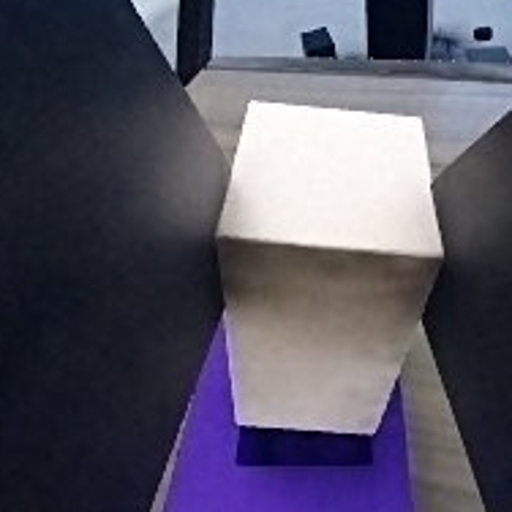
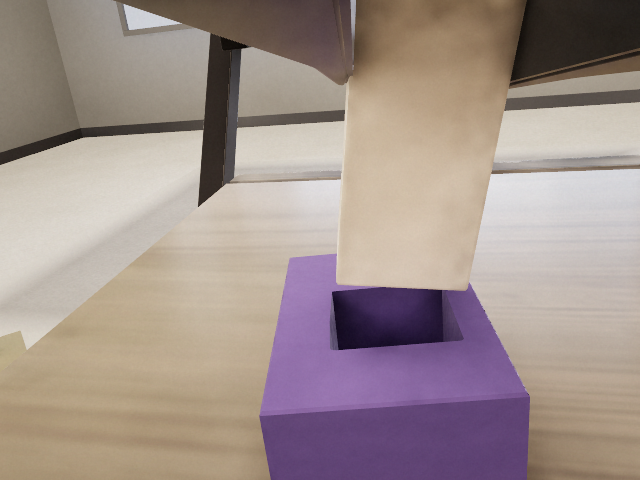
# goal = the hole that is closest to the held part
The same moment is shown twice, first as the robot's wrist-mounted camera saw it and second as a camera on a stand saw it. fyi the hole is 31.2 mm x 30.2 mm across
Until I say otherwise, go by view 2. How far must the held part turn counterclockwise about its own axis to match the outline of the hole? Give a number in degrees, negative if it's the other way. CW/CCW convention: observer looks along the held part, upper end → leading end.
1.1

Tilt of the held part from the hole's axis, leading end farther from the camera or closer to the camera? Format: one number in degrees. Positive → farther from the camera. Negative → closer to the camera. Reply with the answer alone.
6.5

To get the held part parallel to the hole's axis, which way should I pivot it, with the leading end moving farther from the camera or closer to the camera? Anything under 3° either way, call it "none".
Closer

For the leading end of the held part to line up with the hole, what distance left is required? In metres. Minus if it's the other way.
0.0023

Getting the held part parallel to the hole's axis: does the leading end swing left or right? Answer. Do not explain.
Right

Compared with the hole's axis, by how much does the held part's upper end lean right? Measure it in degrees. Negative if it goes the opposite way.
10.1
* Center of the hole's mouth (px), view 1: [306, 399]
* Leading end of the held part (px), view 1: [310, 364]
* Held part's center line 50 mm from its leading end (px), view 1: [333, 223]
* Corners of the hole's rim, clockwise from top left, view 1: [253, 346], [367, 344], [373, 465], [233, 466]
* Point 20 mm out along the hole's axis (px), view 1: [298, 351]
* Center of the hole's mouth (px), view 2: [390, 313]
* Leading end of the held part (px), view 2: [396, 258]
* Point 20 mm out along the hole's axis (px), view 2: [385, 240]
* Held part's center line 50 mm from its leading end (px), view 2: [427, 44]
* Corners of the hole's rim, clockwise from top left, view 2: [330, 291], [441, 282], [465, 340], [329, 350]
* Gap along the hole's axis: 0.0151 m
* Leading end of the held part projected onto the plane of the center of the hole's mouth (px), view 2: [399, 312]
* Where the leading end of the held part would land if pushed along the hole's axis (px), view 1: [316, 399]

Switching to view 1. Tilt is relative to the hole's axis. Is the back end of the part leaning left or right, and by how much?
Right, 7.9°
